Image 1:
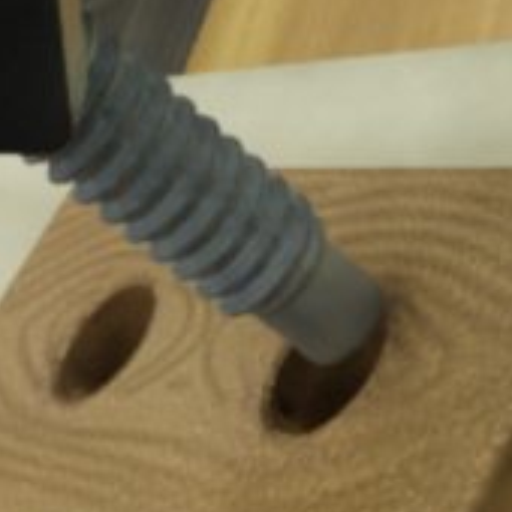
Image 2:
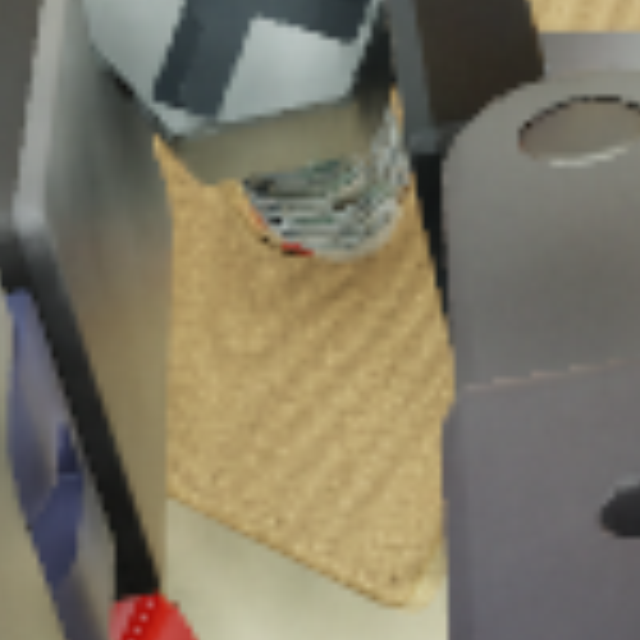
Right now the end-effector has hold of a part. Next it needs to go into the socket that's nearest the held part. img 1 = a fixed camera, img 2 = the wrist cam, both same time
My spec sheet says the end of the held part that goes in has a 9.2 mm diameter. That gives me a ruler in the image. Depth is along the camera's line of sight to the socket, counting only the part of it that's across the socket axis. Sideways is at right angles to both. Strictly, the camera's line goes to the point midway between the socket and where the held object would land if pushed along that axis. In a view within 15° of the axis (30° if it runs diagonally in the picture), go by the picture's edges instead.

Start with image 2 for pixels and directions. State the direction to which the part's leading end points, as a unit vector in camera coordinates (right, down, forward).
[0.14, 0.25, 0.96]
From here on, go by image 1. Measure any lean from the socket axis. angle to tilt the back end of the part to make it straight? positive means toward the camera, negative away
+4°
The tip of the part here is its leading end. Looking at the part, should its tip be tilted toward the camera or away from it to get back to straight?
away
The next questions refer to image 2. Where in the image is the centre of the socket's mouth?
x=318, y=163
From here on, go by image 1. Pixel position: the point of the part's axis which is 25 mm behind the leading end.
x=115, y=135
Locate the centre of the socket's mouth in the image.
x=323, y=363
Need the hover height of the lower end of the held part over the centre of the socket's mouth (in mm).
0.7 mm
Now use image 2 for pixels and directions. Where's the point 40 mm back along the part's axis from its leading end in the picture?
x=265, y=41
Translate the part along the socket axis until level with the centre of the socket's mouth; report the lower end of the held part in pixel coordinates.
x=346, y=207
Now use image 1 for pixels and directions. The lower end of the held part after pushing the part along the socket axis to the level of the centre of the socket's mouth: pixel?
x=357, y=330
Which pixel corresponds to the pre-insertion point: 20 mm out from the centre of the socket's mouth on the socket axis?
x=137, y=227
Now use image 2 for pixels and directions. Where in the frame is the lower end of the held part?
x=344, y=205
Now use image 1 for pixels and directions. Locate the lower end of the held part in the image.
x=351, y=325
